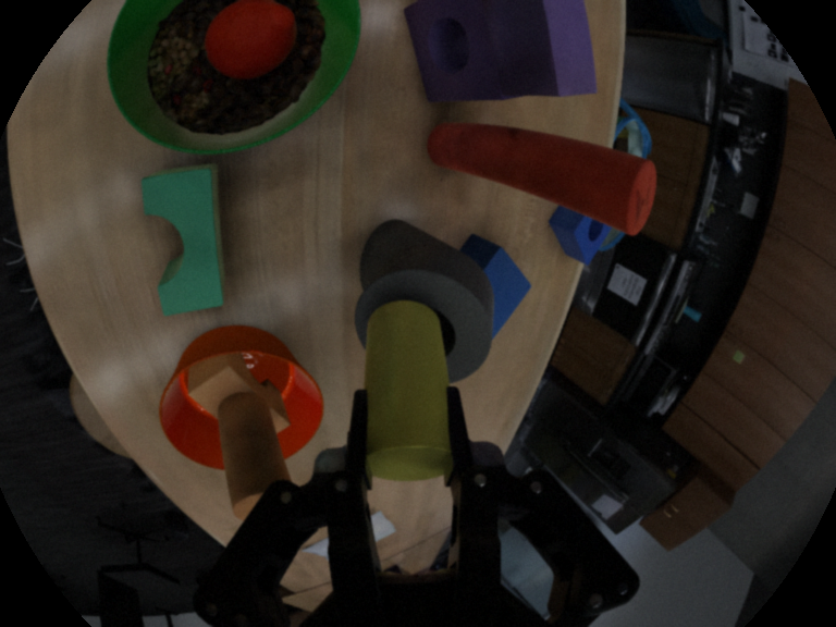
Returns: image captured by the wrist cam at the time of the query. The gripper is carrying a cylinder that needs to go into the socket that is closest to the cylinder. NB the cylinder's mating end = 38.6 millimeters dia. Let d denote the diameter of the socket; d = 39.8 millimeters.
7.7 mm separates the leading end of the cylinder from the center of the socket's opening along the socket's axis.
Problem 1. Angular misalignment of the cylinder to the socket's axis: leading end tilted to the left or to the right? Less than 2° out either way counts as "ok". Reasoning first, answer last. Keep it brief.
Leading end at (403, 327)
50 mm back along its center line: (407, 412)
If it were straight, that would be at (370, 397)
The difference has a component of 39.4 px to the right
At about 2.42 px/mm, that's 39.4 / 2.42 = 16.3 mm
Its tail end leans asin(16.3 / 50) = 19° that way, so its leading end points to the left
Answer: left

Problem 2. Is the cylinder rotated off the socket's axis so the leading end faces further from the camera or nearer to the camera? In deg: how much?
4° nearer

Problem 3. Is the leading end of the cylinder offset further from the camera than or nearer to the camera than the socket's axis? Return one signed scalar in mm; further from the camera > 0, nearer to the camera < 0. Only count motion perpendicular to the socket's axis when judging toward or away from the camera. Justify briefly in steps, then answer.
Leading end at (403, 327), socket at (420, 335)
Gap along the axis ≈ 7.7 mm
Pushed straight in, it lands at (407, 319)
Its miss has a component of 9.0 px nearer to the camera
Scale that way ≈ 1.43 px/mm
Offset = 9.0 / 1.43 = 6.3 mm
Answer: -6.3
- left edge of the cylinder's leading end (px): (367, 321)
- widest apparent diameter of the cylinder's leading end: 72 px
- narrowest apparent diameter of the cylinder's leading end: 51 px
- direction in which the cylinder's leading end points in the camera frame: [-0.06, -0.68, 0.73]
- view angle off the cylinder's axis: 45°
